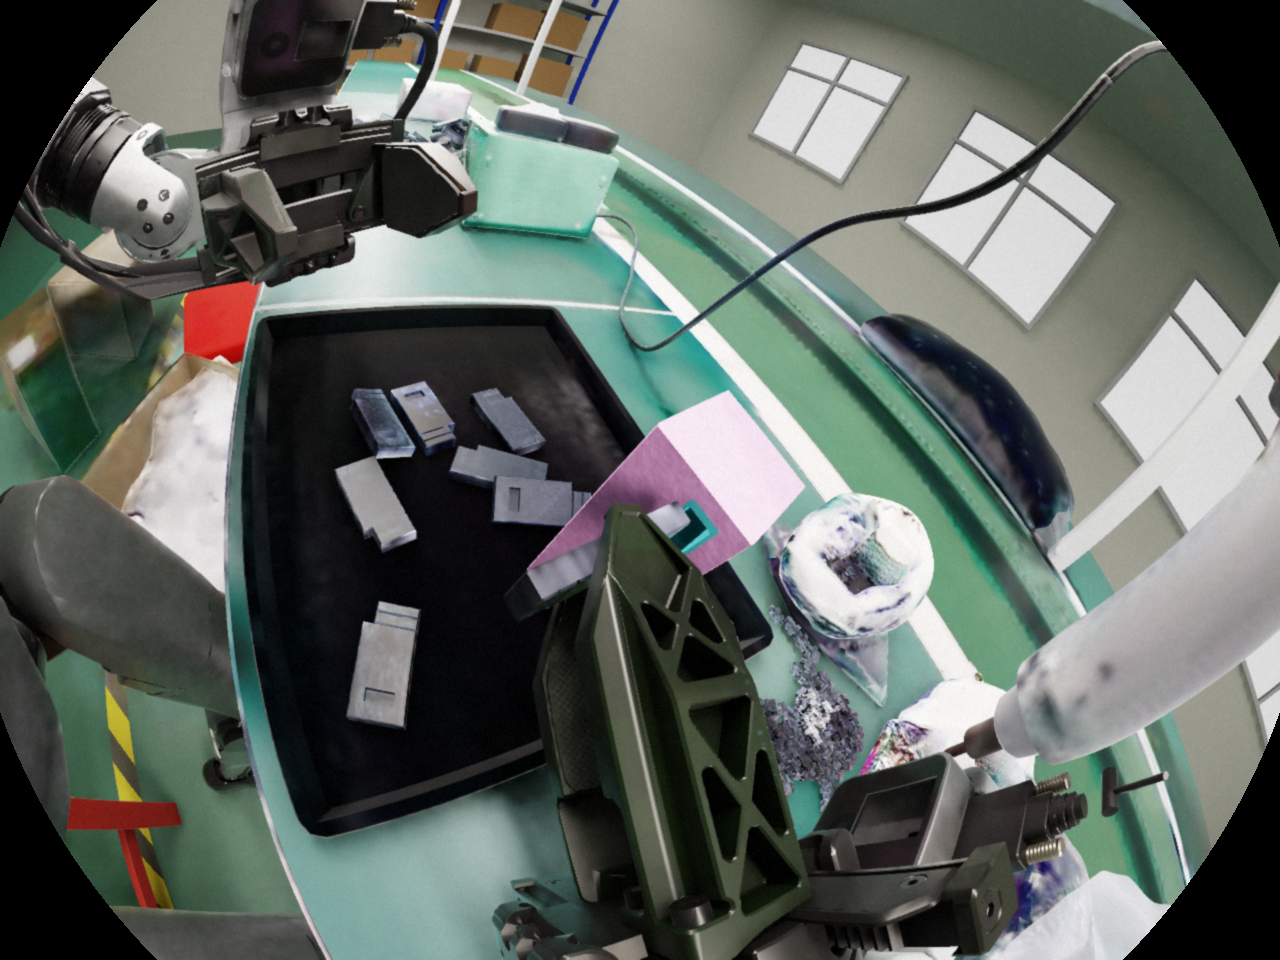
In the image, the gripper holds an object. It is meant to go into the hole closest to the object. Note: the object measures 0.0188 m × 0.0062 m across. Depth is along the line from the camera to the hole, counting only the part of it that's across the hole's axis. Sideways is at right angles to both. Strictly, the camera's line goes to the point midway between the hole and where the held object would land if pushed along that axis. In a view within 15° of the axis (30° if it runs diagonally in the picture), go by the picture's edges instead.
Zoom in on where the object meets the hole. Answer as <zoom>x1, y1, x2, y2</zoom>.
<zoom>530, 430, 790, 690</zoom>
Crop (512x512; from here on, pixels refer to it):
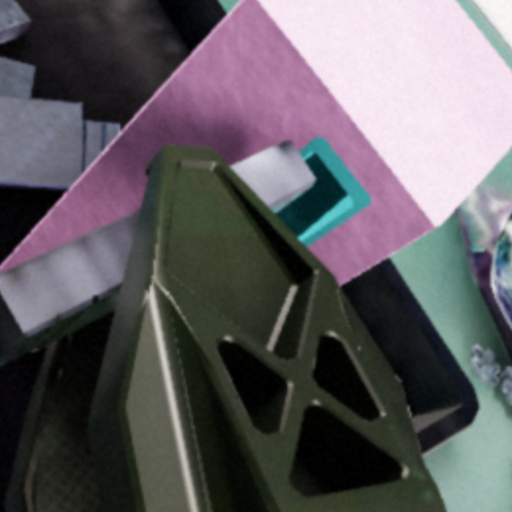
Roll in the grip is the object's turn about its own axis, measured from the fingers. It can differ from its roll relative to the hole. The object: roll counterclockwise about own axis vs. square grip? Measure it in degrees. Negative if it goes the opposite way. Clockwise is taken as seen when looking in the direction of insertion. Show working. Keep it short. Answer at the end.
Across its leading end, its midline runs from (245, 173) to (272, 215)
Square in the fingers, that would run from (244, 174) to (274, 214)
So it's rolled about 5° clockwise
So: -5
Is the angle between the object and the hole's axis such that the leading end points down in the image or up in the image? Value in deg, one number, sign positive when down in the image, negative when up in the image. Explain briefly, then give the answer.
Leading end at (259, 194)
30 mm back along its center line: (69, 291)
If it were straight, that would be at (87, 322)
The difference has a component of 35.1 px up in the image
At about 9.76 px/mm, that's 35.1 / 9.76 = 3.6 mm
Its tail end leans asin(3.6 / 30) = 7° that way, so its leading end points down in the image
So: +7
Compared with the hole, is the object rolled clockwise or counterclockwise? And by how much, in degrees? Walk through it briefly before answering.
Across its leading end, its midline runs from (245, 173) to (272, 215)
Matched to the hole, that would run from (245, 173) to (273, 215)
So it's rolled about 0°
So: 0°
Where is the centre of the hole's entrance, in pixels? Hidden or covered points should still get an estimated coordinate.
(286, 213)
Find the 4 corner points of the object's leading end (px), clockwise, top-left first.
(207, 205), (289, 137), (318, 182), (232, 245)
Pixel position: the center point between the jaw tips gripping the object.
(119, 208)
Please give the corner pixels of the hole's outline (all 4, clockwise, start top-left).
(224, 220), (313, 149), (355, 204), (261, 268)
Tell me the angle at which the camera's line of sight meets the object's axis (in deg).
47
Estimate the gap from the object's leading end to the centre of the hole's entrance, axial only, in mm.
2.9
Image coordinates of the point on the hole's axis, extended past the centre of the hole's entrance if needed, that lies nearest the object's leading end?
(272, 223)
